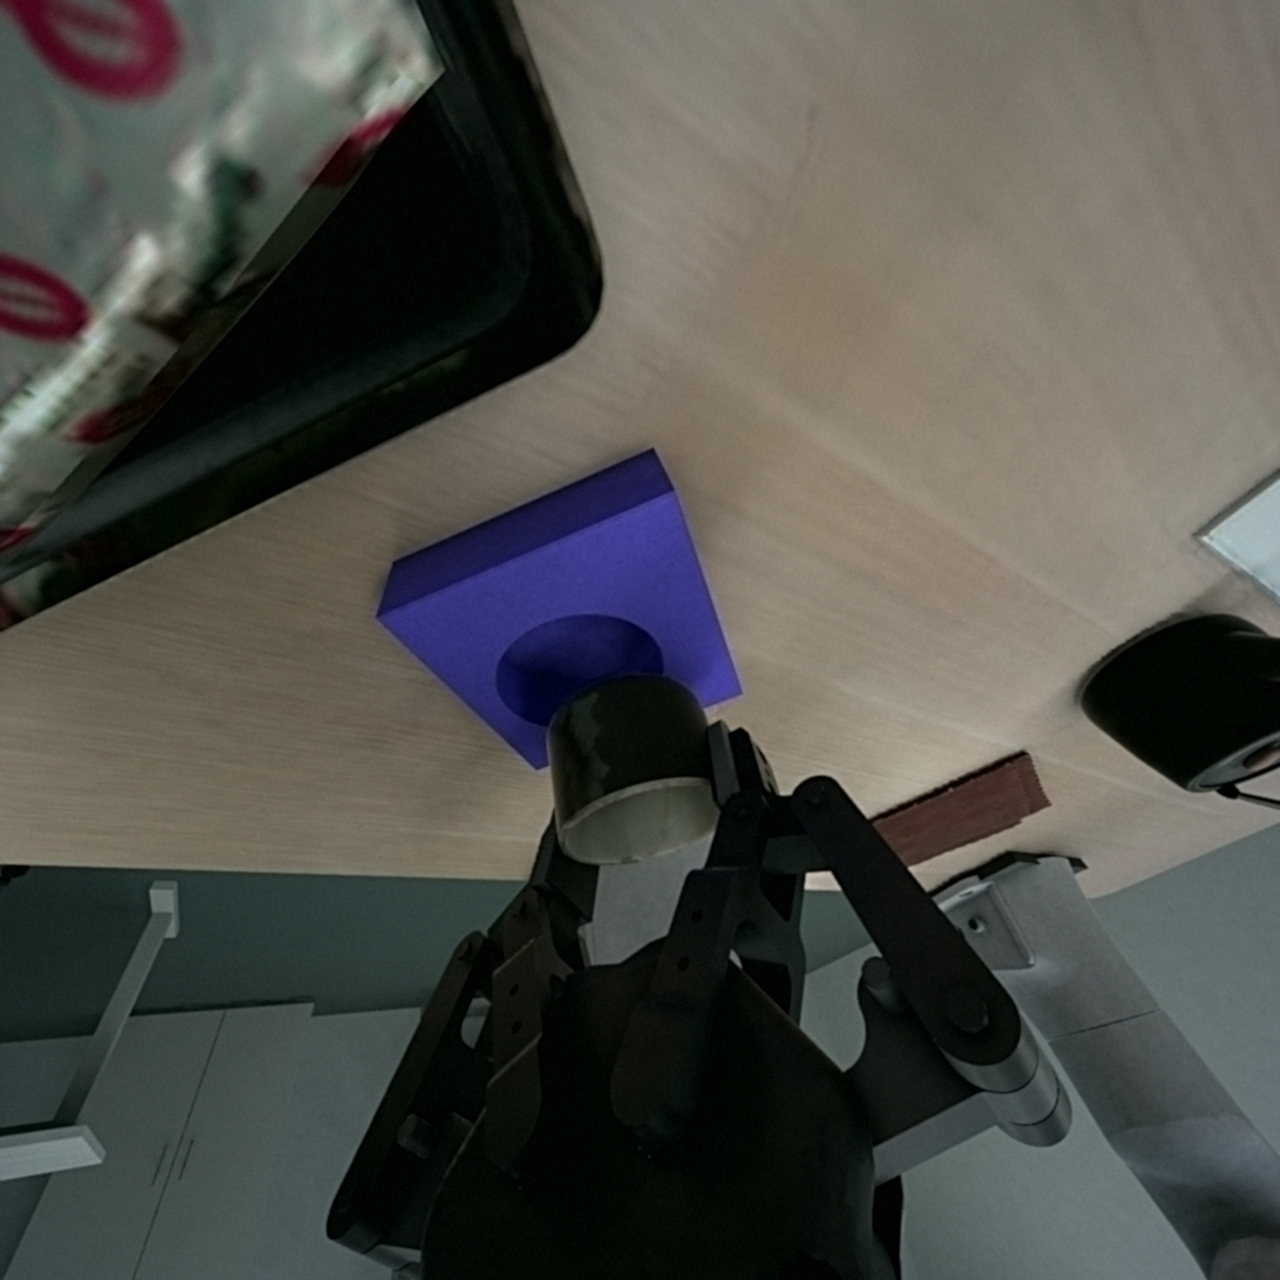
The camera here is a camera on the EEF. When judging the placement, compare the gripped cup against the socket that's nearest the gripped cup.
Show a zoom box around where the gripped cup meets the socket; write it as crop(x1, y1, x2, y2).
crop(380, 500, 800, 920)
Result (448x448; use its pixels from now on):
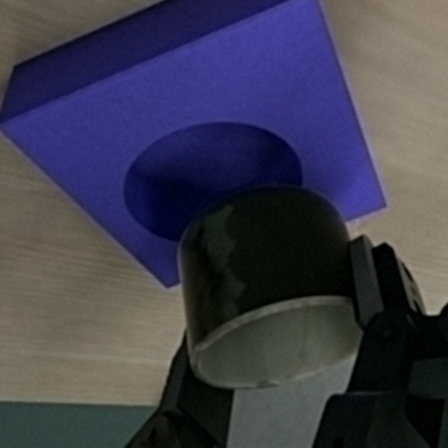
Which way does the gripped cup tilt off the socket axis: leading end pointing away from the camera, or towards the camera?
towards
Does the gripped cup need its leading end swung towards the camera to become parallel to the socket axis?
no
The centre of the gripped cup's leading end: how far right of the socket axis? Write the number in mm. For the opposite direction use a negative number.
13
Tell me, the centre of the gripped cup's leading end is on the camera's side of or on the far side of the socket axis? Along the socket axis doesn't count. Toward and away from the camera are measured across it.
far side
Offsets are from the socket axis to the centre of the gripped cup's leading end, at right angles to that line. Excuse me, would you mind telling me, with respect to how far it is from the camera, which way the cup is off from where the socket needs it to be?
Too far from the camera
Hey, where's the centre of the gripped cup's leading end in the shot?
(259, 229)
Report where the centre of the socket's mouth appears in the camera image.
(215, 189)
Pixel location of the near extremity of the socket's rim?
(201, 122)
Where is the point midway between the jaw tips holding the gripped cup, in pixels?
(288, 304)
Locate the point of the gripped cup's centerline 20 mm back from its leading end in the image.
(270, 279)
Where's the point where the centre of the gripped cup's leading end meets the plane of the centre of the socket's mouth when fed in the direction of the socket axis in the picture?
(255, 208)
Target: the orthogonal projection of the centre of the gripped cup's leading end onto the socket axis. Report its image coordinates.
(218, 211)
